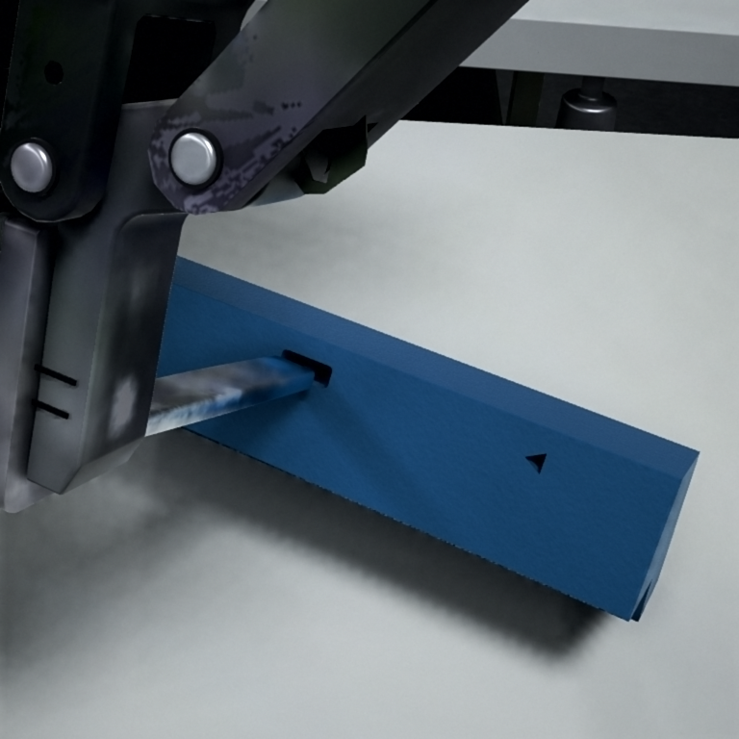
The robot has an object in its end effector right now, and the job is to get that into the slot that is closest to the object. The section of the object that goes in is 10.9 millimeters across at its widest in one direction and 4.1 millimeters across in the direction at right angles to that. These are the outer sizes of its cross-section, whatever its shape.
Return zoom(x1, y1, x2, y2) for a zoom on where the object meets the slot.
zoom(180, 280, 370, 470)
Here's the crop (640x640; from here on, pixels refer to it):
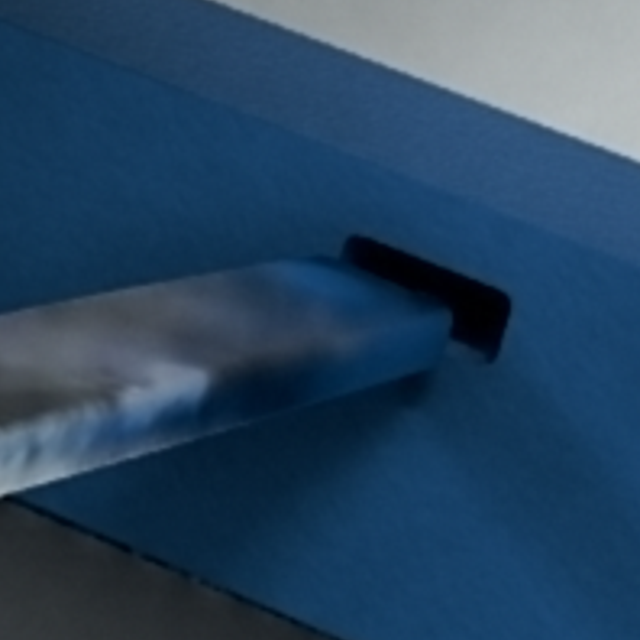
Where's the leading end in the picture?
[381, 308]
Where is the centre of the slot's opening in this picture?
[419, 300]
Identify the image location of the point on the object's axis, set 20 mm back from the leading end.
[218, 351]
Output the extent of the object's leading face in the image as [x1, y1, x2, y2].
[301, 248, 462, 369]
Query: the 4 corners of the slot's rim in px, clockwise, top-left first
[347, 229], [515, 295], [492, 373], [325, 305]
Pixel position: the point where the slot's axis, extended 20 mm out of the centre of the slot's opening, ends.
[262, 338]
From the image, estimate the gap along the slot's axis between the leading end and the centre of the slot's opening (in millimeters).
1.7
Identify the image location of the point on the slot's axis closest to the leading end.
[407, 303]
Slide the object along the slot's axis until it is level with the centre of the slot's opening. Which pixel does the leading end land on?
[394, 305]
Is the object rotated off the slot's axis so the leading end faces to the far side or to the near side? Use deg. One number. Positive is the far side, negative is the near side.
-1
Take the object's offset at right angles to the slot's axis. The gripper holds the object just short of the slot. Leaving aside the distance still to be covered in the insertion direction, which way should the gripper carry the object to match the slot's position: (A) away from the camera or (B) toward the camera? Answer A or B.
B
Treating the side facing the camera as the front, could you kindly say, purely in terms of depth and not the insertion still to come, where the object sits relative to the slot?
Behind it
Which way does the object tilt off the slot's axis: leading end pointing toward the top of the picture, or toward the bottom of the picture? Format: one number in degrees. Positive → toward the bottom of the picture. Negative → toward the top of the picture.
-1
